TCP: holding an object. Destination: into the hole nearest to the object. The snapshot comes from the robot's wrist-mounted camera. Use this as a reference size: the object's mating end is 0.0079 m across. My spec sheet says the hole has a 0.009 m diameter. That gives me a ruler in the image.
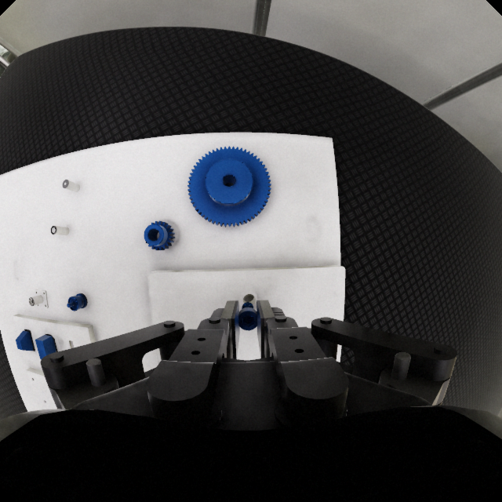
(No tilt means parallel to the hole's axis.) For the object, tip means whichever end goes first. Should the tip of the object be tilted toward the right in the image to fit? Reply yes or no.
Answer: no
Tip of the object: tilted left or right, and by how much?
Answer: Right by 3.1°
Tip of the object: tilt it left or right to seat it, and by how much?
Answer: Left by 3.1°
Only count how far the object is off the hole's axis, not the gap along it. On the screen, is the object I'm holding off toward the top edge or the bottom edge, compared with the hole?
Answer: bottom
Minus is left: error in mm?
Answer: -1.8 mm
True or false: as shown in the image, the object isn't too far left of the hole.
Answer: False
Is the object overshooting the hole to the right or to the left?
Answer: left
